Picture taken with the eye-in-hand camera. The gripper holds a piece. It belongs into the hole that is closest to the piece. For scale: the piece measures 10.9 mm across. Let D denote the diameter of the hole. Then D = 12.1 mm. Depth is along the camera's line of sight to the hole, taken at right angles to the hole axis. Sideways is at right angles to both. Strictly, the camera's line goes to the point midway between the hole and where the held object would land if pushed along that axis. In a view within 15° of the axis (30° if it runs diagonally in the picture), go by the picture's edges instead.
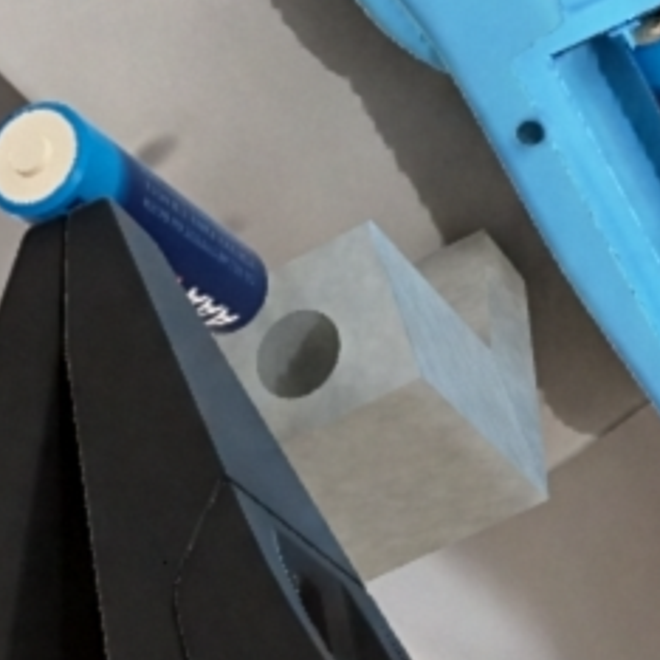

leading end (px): (226,288)
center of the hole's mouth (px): (297,353)
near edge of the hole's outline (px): (327,379)
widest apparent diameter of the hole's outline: 96 px
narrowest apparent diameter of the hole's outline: 77 px
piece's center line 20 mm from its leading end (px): (153,238)
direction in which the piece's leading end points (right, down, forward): [0.38, 0.43, 0.81]
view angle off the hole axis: 37°
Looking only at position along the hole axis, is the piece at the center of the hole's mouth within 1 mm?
no
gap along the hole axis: 23.1 mm
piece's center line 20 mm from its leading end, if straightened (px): (133,207)
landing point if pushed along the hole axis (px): (316,368)
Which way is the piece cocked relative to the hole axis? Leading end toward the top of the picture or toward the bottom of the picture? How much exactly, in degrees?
3° up
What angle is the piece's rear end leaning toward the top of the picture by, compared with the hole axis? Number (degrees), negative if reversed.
-3
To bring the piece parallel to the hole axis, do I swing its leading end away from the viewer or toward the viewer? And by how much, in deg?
13° toward
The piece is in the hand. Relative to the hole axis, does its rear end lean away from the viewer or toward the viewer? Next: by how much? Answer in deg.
13° toward
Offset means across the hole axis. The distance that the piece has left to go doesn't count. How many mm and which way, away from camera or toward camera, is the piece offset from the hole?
3.7 mm toward the camera.
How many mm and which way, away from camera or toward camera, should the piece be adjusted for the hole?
3.7 mm away from the camera.
